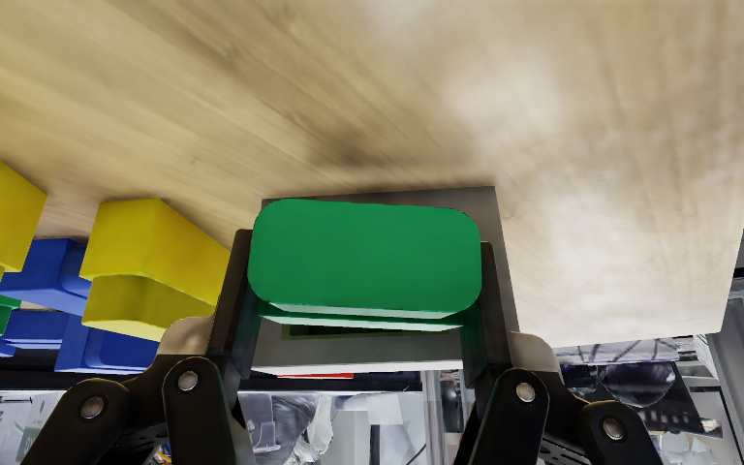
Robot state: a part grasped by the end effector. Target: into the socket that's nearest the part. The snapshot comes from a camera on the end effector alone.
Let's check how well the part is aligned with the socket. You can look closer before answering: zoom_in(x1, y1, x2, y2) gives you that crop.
zoom_in(270, 135, 600, 465)
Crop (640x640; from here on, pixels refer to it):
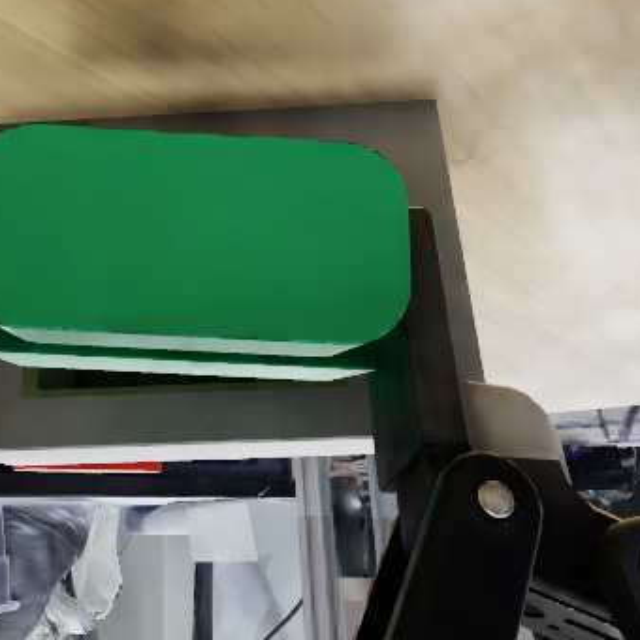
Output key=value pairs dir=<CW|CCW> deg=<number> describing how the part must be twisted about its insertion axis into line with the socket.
dir=CCW deg=4
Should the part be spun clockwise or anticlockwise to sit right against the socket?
anticlockwise
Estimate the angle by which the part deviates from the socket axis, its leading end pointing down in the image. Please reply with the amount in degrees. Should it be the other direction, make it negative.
-7
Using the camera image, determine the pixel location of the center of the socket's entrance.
[181, 311]
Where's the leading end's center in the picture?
[179, 295]
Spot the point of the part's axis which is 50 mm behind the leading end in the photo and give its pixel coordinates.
[185, 243]
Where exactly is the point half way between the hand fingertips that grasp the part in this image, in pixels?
[185, 210]
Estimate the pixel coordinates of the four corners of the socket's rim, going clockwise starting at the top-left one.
[44, 250], [318, 237], [332, 378], [36, 390]
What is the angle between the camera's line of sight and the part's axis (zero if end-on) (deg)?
9°
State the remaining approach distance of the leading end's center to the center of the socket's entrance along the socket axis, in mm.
Unclear from nearly end-on: probably 2 to 21 mm. A look from the side would settle it.
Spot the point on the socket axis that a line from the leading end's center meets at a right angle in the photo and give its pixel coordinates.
[176, 295]
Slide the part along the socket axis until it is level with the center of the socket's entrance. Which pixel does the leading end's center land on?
[184, 312]
